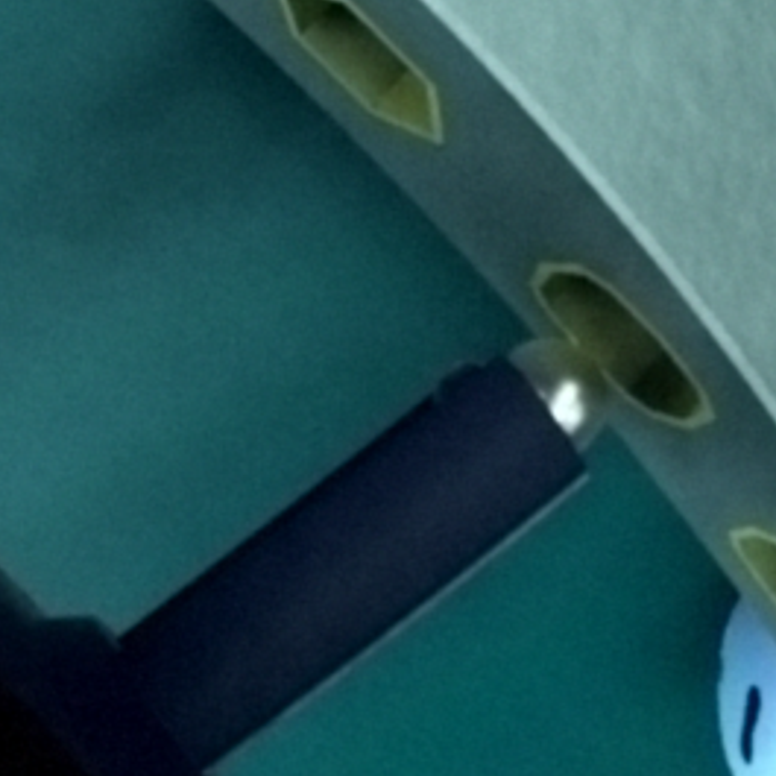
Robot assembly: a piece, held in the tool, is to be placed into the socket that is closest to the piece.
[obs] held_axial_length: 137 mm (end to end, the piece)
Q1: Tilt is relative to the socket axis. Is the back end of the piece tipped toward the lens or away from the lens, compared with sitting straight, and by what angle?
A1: Toward the lens, 3.5°

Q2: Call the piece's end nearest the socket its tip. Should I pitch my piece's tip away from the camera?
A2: No.

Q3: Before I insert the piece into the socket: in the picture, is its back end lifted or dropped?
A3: Lifted
